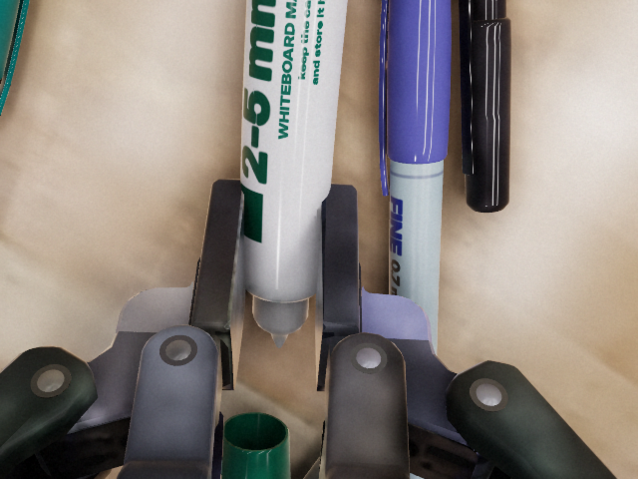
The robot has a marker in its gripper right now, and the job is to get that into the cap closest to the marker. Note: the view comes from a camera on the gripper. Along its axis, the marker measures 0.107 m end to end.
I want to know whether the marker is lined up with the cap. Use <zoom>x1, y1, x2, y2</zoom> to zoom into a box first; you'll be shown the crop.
<zoom>120, 119, 480, 479</zoom>
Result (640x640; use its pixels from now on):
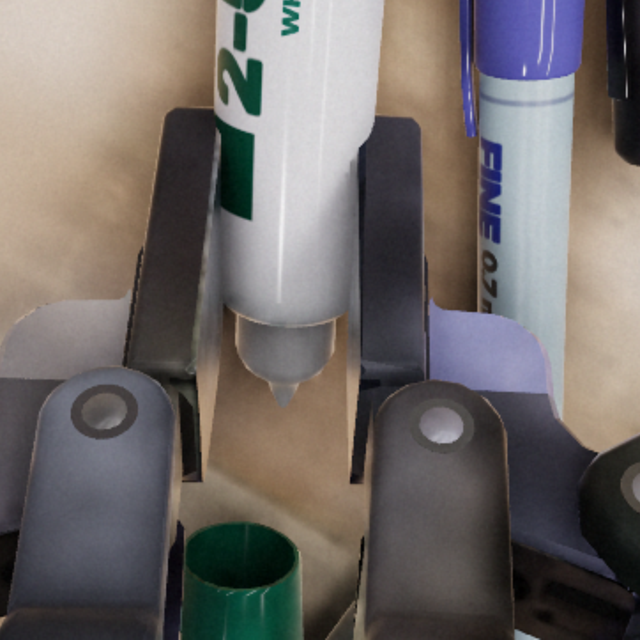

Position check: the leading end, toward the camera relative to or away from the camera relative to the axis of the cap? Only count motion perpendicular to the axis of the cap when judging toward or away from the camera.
away

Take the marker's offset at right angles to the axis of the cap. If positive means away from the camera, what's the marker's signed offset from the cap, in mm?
+2.9 mm

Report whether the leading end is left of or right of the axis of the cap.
right

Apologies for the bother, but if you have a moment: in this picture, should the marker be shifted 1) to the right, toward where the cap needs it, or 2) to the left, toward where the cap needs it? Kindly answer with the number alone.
2

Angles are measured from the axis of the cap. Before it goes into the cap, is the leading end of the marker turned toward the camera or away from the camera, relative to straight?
away

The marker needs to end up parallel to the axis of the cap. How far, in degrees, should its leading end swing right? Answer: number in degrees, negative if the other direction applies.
-1

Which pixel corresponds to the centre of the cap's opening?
(239,555)

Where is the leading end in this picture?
(282,404)

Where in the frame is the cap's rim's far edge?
(242,523)

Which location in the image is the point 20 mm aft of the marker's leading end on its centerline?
(291,260)

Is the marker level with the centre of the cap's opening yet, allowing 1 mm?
no

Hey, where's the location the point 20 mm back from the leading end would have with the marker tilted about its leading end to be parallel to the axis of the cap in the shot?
(293,254)

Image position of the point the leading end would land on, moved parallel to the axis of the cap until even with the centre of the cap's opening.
(272,543)
